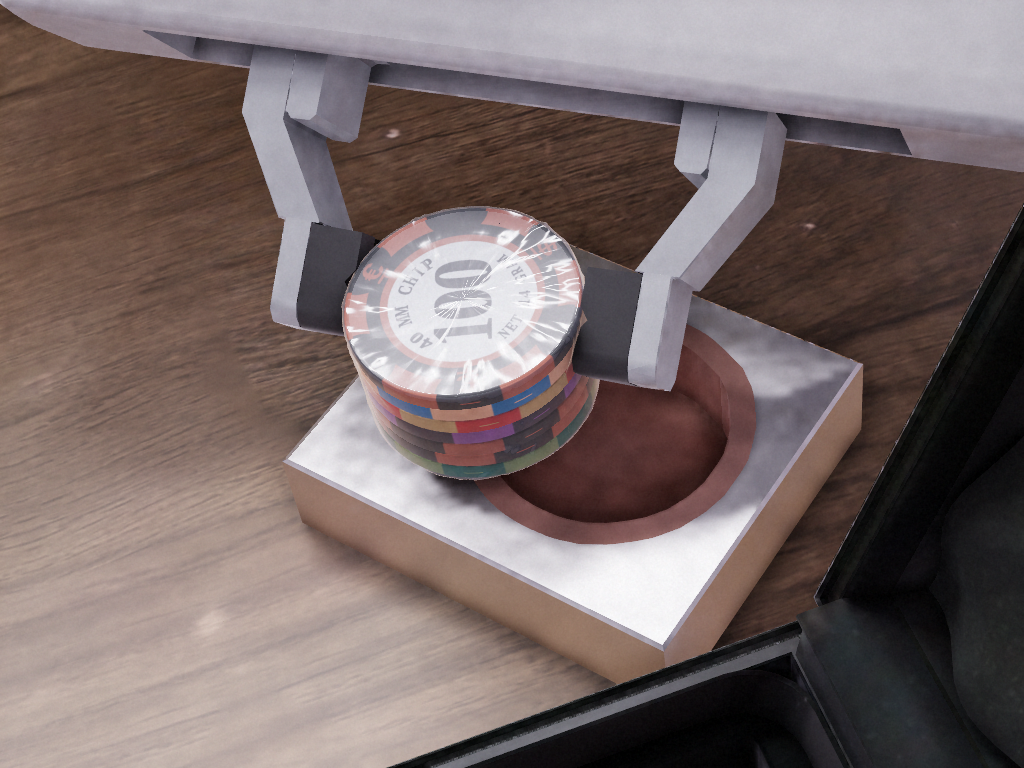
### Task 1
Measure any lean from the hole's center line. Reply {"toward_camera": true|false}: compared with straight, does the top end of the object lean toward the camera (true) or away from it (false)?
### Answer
{"toward_camera": true}

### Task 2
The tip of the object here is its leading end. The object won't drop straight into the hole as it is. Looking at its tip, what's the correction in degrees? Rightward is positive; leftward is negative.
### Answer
-2°

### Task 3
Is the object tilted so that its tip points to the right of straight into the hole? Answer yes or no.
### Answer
yes

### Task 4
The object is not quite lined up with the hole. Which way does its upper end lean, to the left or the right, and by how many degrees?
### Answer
To the left, 2°

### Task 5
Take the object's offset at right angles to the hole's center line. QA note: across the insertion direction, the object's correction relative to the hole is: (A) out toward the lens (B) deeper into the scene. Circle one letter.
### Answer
A

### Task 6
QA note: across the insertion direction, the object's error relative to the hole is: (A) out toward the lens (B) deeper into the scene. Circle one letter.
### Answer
B

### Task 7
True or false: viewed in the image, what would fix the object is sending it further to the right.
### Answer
True

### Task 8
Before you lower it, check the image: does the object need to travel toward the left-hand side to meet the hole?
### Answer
No
